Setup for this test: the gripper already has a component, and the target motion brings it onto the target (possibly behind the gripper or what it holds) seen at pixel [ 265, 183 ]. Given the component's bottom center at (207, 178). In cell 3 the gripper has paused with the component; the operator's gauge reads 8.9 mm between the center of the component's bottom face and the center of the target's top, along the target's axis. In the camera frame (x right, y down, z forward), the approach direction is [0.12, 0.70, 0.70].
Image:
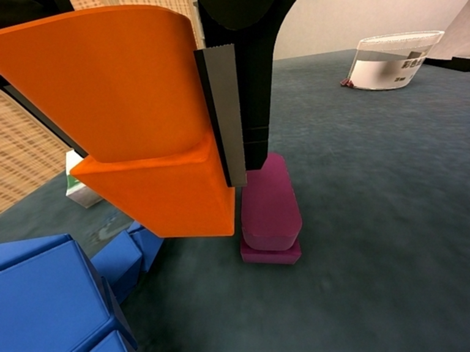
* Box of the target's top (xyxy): [238, 151, 308, 238]
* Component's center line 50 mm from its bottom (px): (160, 63)
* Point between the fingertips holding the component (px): (188, 162)
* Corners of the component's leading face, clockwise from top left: (193, 148), (235, 143), (234, 235), (157, 238)
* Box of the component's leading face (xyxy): [157, 143, 235, 238]
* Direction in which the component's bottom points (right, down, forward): [0.14, 0.70, 0.70]
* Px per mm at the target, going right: 1.7
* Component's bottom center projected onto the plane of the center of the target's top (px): (211, 188)
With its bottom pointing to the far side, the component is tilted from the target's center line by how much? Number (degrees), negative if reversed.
0.1
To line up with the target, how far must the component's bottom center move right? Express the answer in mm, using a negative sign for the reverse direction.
32.2
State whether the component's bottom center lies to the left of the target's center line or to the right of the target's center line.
Left
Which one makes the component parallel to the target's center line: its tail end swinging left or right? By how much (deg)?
Right, 0.8°
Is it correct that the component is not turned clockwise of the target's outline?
Yes
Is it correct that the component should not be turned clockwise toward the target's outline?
No
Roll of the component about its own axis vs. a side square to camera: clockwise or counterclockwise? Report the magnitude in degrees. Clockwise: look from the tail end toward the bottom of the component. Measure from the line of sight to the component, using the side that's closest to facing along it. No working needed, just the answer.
Clockwise, 24.3°
